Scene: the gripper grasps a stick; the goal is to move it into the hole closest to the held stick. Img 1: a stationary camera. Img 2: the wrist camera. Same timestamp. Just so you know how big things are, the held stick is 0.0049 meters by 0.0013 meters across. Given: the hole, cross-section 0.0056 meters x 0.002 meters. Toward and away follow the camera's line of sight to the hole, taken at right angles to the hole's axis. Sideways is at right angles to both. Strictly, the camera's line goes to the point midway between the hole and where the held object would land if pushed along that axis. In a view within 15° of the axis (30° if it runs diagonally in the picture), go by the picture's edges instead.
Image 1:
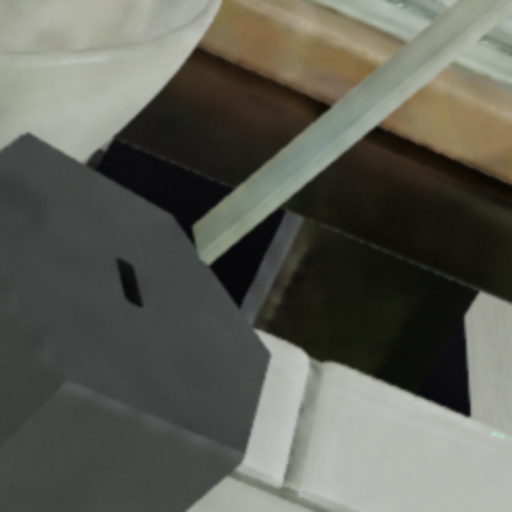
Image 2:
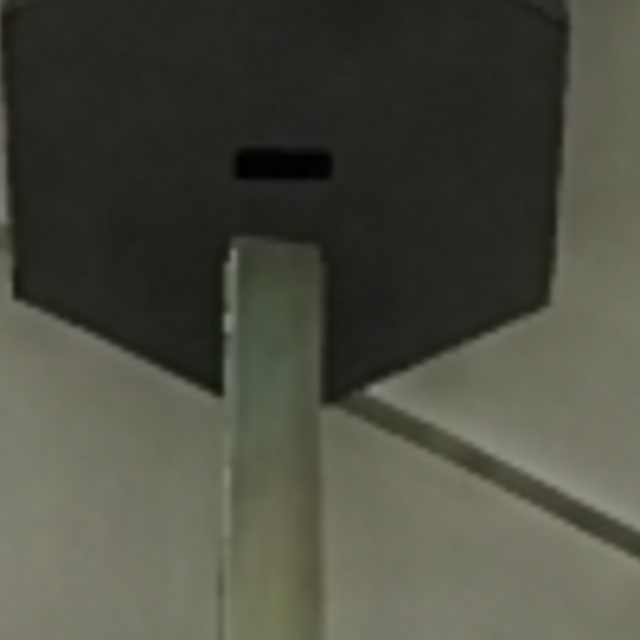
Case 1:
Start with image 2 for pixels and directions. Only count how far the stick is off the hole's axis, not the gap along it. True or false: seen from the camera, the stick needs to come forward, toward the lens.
True

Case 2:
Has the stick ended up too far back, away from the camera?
Yes

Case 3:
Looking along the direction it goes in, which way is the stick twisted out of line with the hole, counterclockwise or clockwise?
It's twisted 8° clockwise out of line.

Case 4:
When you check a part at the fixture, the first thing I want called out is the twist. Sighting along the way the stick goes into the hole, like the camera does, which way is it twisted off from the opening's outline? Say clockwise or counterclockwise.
clockwise

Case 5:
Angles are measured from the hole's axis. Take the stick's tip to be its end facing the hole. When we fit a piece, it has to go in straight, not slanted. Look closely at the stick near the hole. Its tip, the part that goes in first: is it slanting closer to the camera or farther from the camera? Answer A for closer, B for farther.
A

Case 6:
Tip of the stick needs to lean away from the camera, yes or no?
Yes
